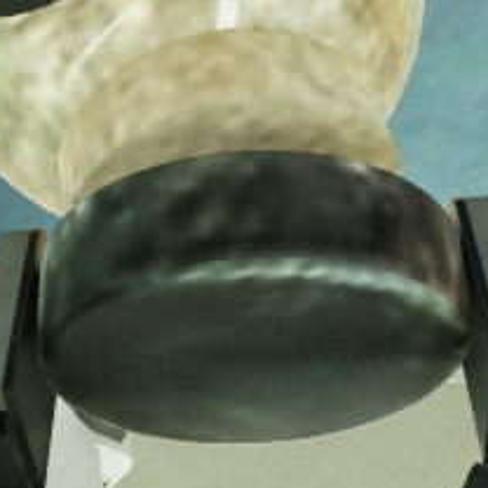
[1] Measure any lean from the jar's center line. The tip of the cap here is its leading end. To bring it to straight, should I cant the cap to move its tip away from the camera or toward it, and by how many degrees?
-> Tip away from the camera, 3°
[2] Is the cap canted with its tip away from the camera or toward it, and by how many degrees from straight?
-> Tip toward the camera, 3°
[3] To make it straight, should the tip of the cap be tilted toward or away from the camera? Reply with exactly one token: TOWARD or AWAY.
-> AWAY
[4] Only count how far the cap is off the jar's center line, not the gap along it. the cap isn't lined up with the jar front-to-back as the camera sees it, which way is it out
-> back, away from the camera
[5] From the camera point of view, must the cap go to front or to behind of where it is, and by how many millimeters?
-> To front, 2.1 mm
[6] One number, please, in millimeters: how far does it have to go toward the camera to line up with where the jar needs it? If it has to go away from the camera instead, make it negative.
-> +2.1 mm
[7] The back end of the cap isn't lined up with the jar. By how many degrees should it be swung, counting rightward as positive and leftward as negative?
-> +11°
